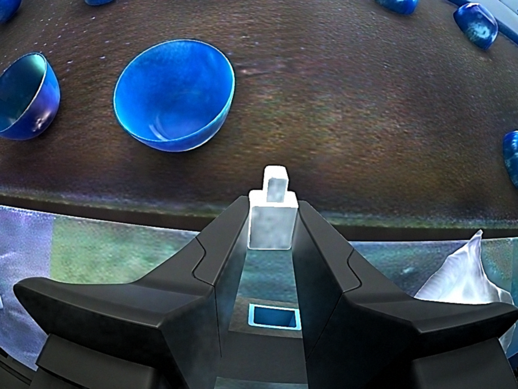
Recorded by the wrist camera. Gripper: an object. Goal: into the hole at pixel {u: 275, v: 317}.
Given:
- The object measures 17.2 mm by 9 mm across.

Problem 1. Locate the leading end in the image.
(268, 242)
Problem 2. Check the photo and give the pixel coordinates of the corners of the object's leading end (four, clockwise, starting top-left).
(246, 234), (288, 235), (290, 250), (247, 250)
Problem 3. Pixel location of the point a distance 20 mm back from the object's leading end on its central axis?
(273, 201)
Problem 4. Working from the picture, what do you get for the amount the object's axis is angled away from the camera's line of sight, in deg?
46.8 deg
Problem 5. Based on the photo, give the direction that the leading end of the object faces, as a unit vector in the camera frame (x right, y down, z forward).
[-0.07, 0.84, 0.54]
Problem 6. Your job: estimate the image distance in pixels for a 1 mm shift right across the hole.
2.3
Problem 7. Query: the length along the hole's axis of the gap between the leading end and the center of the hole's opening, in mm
29.3 mm
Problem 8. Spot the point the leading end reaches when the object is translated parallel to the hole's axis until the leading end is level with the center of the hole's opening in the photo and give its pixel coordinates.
(256, 293)
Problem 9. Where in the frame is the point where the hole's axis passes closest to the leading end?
(291, 265)
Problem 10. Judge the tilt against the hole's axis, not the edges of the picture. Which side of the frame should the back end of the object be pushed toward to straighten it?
Right
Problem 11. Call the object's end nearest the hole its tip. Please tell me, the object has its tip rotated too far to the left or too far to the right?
Too far to the right.
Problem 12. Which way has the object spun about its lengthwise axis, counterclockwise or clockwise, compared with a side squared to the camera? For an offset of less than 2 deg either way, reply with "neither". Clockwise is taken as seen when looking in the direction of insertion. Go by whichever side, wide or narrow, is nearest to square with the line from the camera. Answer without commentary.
Counterclockwise
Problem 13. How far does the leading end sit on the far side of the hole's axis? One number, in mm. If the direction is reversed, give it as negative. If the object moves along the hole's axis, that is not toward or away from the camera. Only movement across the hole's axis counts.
11.3
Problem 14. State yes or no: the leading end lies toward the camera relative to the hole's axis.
No
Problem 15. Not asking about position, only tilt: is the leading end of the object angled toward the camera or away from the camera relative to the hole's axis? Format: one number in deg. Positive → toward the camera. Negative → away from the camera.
-11.1
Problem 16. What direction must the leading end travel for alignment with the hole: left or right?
Right
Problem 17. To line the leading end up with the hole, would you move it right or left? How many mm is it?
Right, 10.6 mm
